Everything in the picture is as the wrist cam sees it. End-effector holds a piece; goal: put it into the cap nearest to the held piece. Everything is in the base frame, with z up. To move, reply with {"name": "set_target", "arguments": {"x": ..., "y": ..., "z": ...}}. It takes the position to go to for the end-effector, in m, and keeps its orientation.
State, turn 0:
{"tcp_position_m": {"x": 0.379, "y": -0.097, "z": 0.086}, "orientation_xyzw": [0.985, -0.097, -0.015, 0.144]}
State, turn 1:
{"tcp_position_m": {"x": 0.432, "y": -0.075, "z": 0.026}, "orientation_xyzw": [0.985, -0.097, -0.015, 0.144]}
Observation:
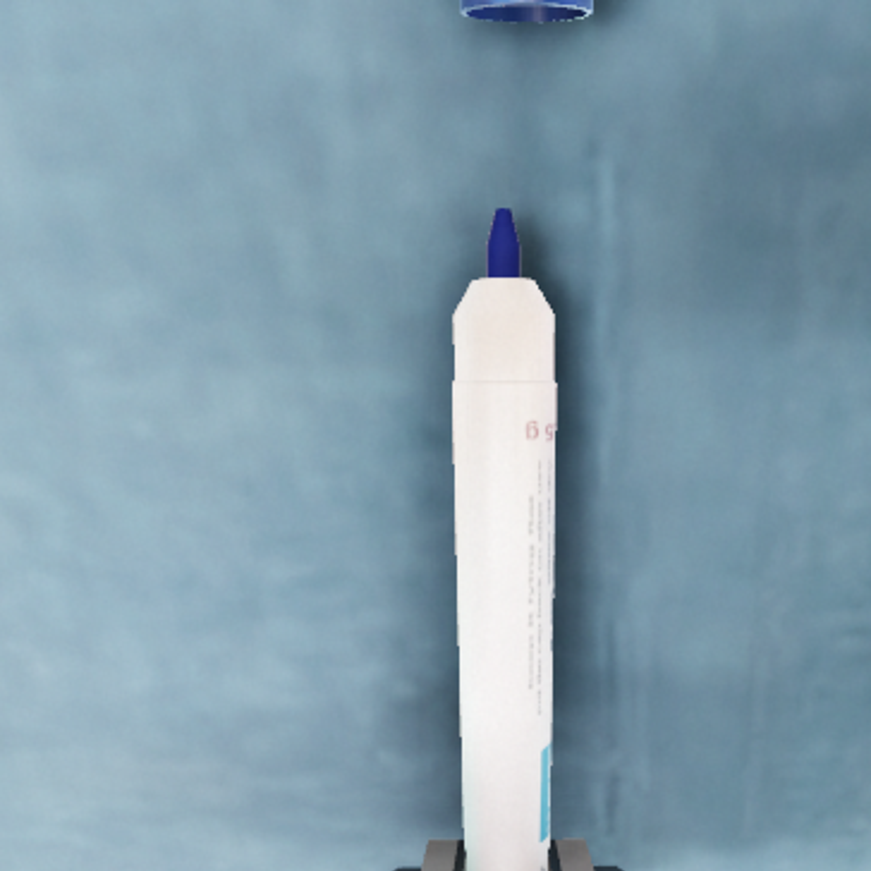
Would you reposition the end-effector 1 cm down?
{"name": "set_target", "arguments": {"x": 0.432, "y": -0.075, "z": 0.016}}
